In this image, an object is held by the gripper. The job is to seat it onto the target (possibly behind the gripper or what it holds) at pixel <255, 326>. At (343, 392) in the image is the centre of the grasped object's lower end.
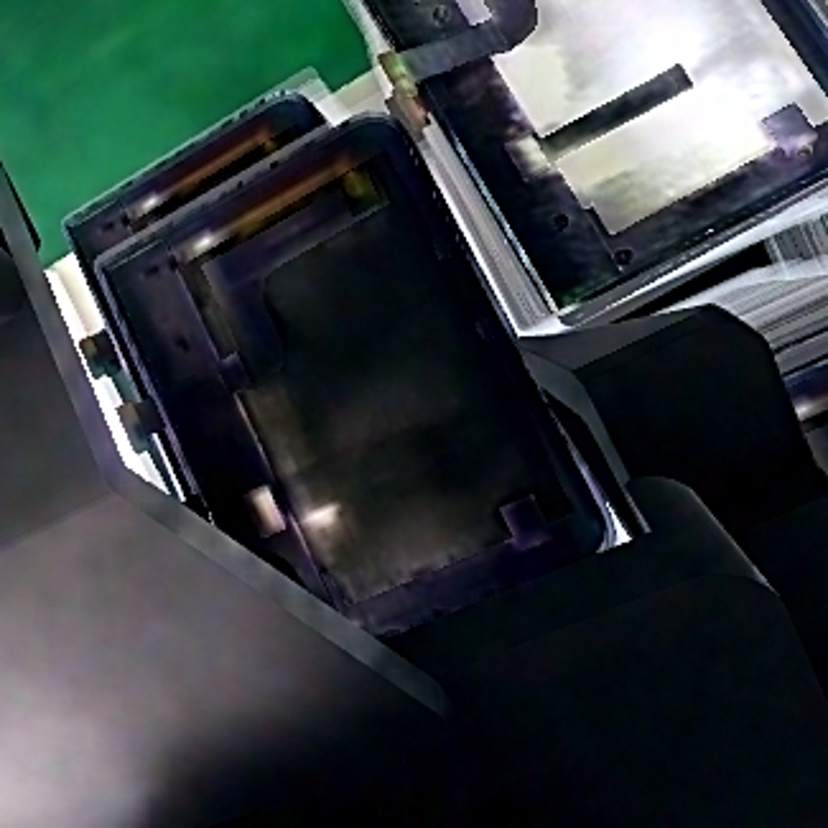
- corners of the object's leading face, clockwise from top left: (90, 260), (402, 78), (658, 556), (285, 701)
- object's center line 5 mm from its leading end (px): (339, 394)
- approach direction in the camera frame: [0.25, 0.03, 0.97]
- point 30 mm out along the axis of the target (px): (214, 329)
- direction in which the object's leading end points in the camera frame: [0.24, 0.03, 0.97]
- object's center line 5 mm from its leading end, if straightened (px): (339, 394)
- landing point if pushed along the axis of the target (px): (357, 385)

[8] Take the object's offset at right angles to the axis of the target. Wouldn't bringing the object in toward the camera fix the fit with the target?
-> No

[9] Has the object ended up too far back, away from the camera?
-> No
